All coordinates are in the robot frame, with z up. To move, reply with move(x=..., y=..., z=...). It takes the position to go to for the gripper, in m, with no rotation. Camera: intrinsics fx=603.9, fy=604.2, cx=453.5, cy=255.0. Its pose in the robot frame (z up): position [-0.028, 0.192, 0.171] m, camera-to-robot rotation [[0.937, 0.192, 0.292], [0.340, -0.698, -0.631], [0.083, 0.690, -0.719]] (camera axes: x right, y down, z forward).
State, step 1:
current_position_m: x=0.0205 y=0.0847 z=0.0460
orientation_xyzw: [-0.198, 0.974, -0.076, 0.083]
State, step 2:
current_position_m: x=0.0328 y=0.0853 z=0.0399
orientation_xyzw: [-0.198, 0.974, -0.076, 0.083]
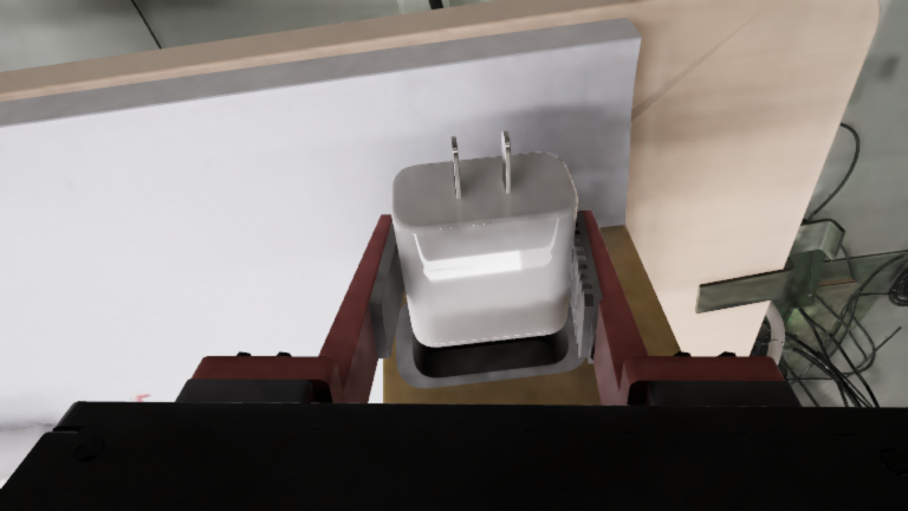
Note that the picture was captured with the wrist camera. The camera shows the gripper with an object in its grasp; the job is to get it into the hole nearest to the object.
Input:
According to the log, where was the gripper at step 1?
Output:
x=0.0205 y=0.0847 z=0.0460

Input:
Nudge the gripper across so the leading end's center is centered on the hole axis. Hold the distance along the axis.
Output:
move(x=0.0329, y=0.0853, z=0.0364)
